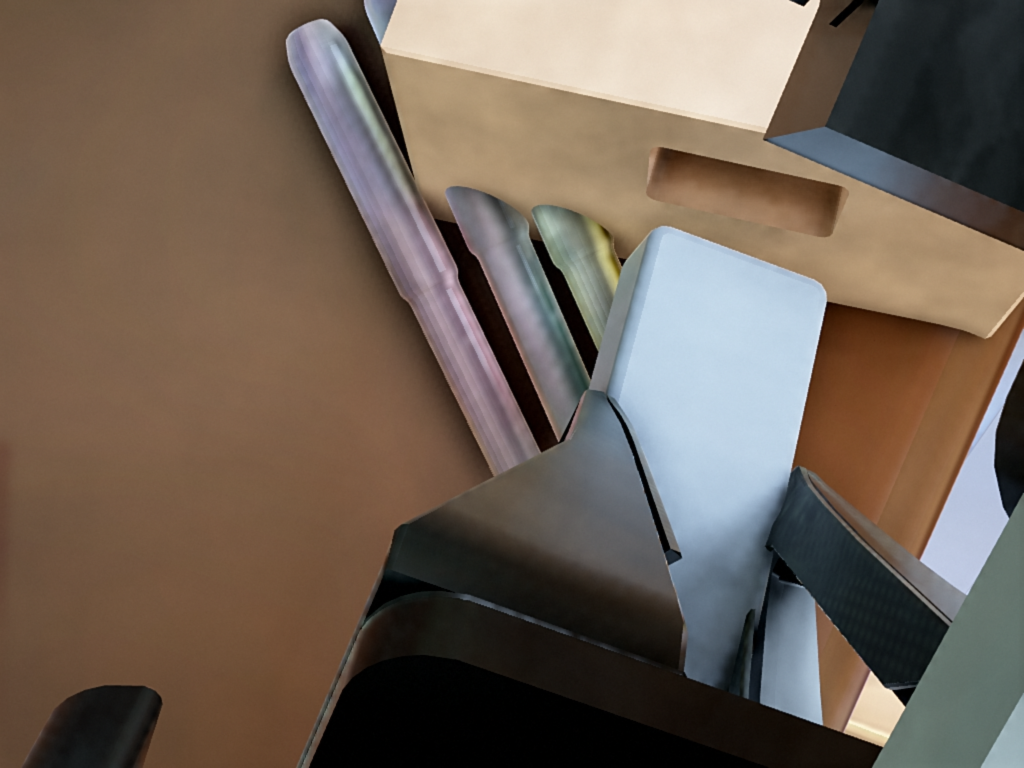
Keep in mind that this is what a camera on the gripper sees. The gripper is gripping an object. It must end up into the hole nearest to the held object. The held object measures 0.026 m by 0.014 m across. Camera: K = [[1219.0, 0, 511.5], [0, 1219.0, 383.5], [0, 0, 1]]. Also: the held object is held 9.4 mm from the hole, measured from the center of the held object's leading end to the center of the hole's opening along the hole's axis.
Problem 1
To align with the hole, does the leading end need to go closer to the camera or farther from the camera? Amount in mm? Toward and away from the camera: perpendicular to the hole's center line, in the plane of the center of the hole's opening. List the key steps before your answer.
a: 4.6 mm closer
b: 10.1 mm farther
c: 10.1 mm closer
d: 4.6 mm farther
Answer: Leading end at (725, 268), hole at (743, 193)
Gap along the axis ≈ 9.4 mm
Pushed straight in, it lands at (740, 209)
Its miss has a component of 16.5 px farther from the camera
Scale that way ≈ 3.59 px/mm
Offset = 16.5 / 3.59 = 4.6 mm
Answer: a
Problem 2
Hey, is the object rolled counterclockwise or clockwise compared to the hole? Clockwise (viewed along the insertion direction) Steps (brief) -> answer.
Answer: Across its leading end, its midline runs from (640, 237) to (809, 299)
Matched to the hole, that would run from (635, 248) to (817, 289)
So it's rolled about 16° clockwise
Answer: Clockwise
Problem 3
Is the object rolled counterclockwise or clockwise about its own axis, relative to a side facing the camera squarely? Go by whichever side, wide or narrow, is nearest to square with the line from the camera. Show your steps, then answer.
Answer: Across its leading end, its midline runs from (640, 237) to (809, 299)
Square to the camera, that would run from (635, 248) to (817, 289)
So it's rolled about 17° clockwise
Answer: Clockwise
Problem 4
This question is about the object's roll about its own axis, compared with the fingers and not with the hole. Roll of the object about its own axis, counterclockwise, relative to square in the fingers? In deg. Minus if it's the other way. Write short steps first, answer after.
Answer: Across its leading end, its midline runs from (640, 237) to (809, 299)
Square in the fingers, that would run from (640, 237) to (809, 299)
So it's rolled about 0°
Answer: 0
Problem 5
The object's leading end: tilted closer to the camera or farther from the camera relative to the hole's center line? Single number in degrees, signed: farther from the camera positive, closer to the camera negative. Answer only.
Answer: 0
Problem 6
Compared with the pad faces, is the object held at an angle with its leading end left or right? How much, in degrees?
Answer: 2° left
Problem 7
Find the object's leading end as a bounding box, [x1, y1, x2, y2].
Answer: [624, 217, 832, 315]
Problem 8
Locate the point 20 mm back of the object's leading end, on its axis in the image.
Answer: (693, 400)
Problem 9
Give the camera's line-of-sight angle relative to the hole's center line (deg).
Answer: 60
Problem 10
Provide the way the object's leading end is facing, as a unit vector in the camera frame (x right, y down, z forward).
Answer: [0.27, -0.91, 0.32]
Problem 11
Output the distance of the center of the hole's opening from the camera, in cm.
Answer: 17.2 cm
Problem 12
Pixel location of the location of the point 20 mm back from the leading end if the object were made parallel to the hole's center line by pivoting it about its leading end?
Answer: (692, 400)
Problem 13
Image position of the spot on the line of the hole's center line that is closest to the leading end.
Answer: (728, 253)
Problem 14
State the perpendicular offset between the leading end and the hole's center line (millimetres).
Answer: 4.6
